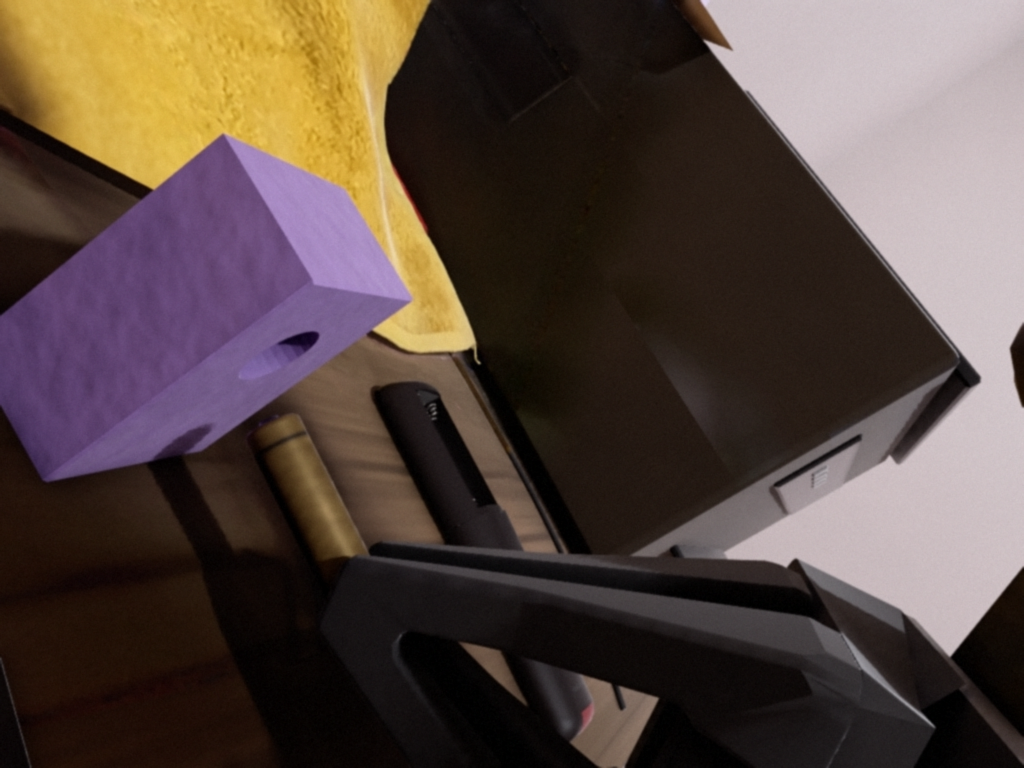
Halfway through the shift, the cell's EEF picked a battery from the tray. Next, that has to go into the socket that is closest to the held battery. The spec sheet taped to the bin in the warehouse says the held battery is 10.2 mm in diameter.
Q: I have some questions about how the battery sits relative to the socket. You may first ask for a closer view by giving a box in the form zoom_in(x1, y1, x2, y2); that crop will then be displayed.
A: zoom_in(100, 210, 470, 580)
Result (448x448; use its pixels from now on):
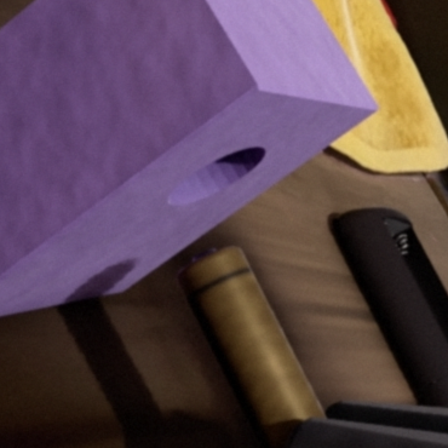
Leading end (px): (203, 254)
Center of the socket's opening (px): (217, 176)
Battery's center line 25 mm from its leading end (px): (278, 402)
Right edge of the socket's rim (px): (265, 150)
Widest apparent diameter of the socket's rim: 110 px
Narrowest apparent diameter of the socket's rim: 29 px
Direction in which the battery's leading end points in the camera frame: [-0.47, -0.88, 0.08]
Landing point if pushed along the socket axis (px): (178, 211)
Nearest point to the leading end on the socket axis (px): (244, 220)
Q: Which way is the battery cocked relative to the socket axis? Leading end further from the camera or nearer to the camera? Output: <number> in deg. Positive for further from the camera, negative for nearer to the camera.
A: -1
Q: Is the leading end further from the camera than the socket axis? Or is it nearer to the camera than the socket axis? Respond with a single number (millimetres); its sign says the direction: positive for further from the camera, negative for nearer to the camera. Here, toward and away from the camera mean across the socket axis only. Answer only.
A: 7.0
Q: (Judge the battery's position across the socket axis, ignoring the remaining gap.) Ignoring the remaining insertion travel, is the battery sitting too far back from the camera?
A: Yes.
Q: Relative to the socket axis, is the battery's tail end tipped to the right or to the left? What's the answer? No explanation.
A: Left
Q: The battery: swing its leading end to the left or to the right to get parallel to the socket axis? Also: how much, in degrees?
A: Left, 4 degrees
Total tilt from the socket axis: 4 degrees
